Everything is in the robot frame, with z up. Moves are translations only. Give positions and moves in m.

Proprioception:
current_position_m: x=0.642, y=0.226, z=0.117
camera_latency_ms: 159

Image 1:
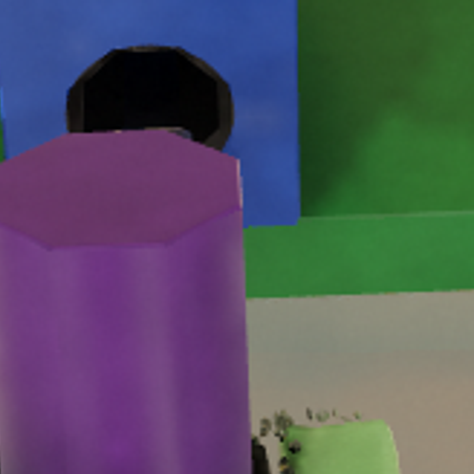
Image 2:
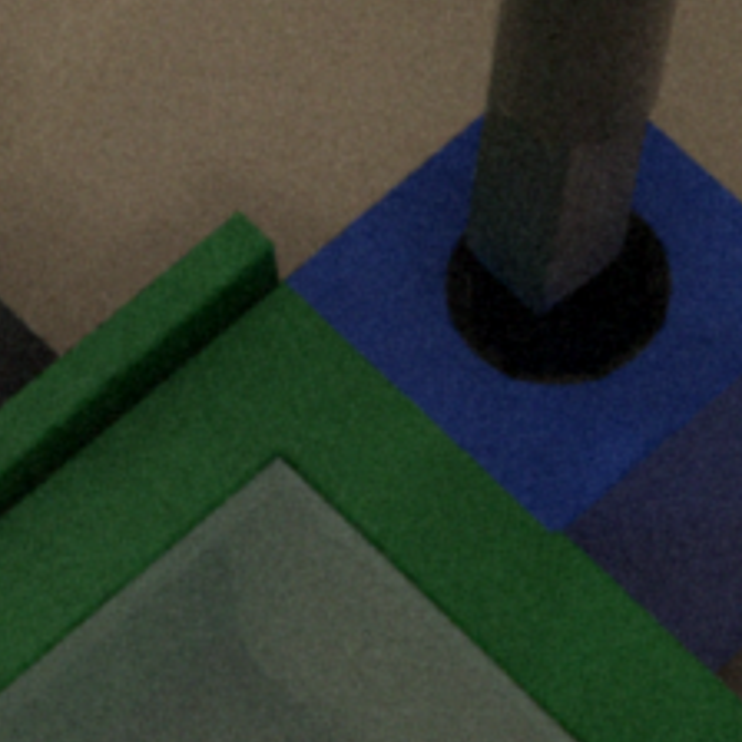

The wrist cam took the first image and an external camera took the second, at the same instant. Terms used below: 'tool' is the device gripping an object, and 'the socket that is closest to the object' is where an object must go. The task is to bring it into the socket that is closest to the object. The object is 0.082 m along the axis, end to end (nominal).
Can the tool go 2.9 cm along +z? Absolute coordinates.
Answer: x=0.642, y=0.226, z=0.146
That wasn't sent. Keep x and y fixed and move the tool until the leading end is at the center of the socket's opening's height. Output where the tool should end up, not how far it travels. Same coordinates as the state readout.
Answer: x=0.642, y=0.226, z=0.113
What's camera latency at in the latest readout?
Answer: 159 ms
